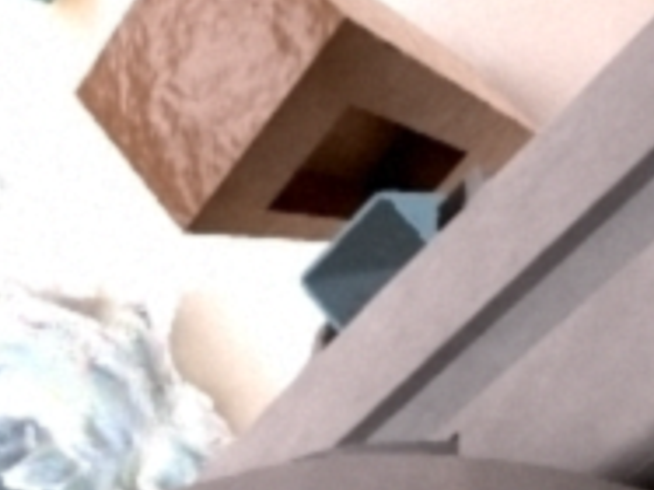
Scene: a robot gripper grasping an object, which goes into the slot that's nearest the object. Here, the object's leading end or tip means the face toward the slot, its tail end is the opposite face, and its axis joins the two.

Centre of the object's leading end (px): (400, 229)
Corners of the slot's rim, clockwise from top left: (349, 103), (469, 151), (403, 226), (265, 210)
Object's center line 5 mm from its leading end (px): (412, 244)
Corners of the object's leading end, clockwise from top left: (382, 186), (478, 193), (412, 259), (296, 279)
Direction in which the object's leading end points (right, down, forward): [-0.65, -0.74, 0.17]
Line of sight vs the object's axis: 75 deg
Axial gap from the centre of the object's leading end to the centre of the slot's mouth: 13.9 mm
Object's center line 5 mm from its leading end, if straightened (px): (412, 243)

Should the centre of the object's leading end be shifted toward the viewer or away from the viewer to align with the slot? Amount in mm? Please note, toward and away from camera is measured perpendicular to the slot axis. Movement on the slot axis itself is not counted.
1.5 mm toward

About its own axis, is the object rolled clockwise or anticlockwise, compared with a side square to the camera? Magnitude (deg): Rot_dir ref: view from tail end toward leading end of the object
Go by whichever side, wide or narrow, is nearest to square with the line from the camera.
18 deg anticlockwise

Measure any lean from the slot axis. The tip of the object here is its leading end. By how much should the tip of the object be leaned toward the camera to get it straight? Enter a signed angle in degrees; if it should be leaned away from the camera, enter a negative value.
-6°

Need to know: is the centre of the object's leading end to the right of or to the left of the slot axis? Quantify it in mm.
5.7 mm left

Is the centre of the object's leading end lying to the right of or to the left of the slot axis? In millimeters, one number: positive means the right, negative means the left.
-5.7
